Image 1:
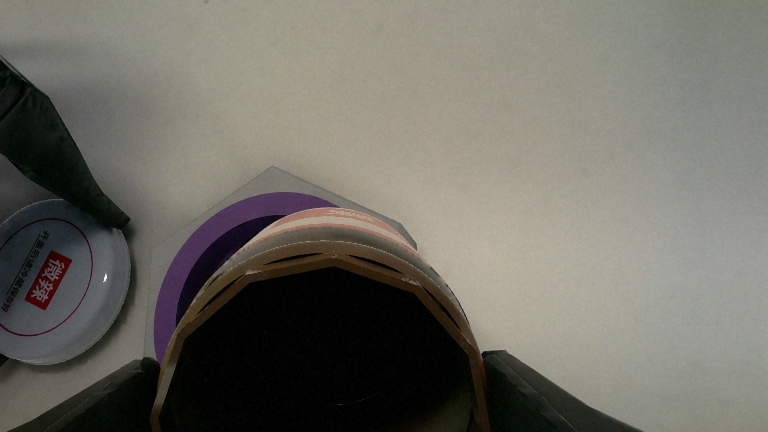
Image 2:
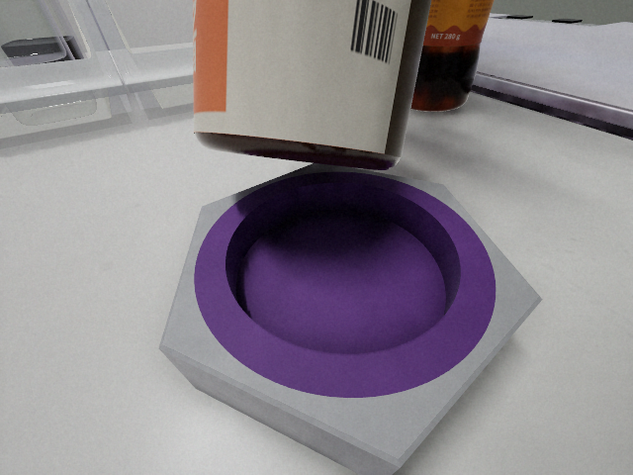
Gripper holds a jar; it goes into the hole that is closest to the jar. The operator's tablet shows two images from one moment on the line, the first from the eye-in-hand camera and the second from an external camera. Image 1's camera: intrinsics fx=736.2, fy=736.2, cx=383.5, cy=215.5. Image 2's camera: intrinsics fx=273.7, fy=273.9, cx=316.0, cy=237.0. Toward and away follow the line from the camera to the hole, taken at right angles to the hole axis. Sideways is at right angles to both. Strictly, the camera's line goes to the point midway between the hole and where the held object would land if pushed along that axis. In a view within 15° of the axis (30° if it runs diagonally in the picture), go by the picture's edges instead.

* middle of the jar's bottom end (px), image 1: [329, 311]
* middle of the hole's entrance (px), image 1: [268, 312]
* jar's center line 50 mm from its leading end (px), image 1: [327, 354]
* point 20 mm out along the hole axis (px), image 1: [241, 300]
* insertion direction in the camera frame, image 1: [0.25, 0.30, 0.92]
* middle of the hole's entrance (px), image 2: [340, 242]
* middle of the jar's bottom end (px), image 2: [299, 160]
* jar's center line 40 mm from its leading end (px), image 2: [313, 12]
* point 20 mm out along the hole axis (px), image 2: [342, 184]
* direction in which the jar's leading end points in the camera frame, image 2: [-0.11, 0.96, 0.27]
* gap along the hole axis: 14.7 mm
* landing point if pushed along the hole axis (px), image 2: [302, 198]
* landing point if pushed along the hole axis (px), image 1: [344, 320]

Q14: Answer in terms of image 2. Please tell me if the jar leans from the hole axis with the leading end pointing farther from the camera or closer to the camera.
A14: closer

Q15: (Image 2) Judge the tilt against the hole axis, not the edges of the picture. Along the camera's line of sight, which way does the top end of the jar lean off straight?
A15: Away from the camera

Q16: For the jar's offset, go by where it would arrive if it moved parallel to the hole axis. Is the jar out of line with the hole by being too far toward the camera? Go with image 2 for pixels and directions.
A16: No

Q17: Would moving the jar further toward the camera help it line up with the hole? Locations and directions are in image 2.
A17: Yes
